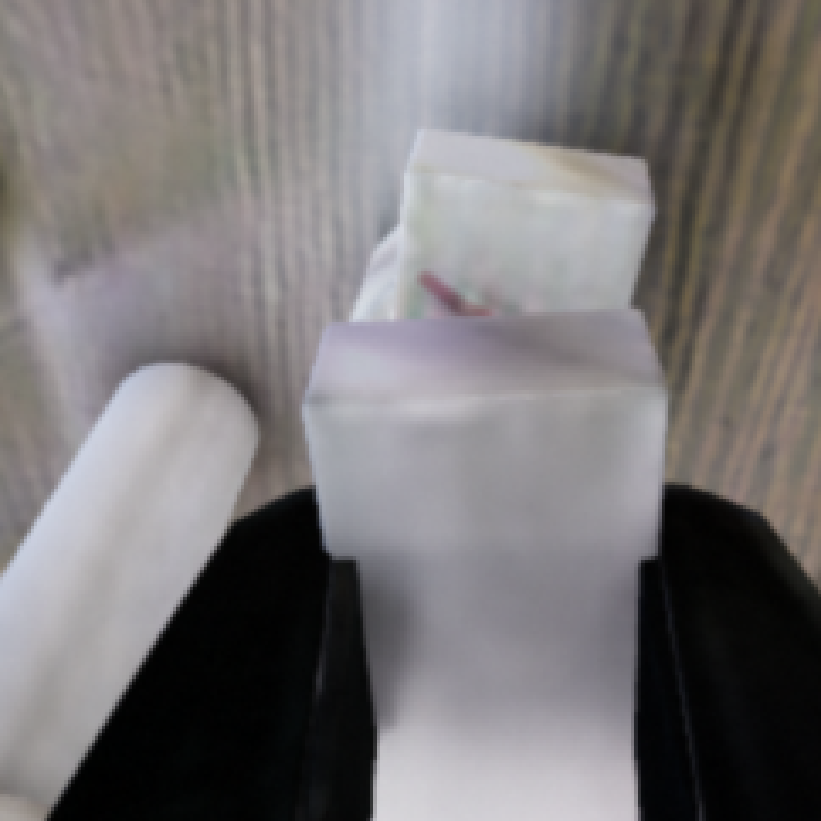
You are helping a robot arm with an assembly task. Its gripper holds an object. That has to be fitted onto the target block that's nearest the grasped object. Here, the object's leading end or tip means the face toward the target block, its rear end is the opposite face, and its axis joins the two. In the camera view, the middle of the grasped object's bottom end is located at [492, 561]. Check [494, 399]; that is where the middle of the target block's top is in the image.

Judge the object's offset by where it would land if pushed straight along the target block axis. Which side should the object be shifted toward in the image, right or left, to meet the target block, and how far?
Left, 1.3 mm
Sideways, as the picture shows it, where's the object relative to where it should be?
Too far right
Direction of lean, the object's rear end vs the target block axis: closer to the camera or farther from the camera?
Closer
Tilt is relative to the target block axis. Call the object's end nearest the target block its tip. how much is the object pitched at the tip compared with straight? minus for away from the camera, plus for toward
-5°
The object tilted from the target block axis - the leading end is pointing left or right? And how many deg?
4° left
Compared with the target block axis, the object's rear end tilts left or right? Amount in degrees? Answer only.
4° right
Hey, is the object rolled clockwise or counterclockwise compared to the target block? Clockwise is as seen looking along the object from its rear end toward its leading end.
Counterclockwise
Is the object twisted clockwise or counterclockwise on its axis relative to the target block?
Counterclockwise
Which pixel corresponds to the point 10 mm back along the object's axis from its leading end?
[495, 627]
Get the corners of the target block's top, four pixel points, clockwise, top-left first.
[405, 170], [663, 208], [560, 573], [367, 543]
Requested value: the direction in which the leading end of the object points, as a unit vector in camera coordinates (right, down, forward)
[0.04, -0.52, 0.85]
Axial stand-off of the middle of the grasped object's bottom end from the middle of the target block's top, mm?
29.0 mm
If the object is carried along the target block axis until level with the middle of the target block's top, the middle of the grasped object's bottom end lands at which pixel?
[503, 404]
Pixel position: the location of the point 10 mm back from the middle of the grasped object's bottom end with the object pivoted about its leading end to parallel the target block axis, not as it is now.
[487, 633]
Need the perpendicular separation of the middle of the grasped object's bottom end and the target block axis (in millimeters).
1.5
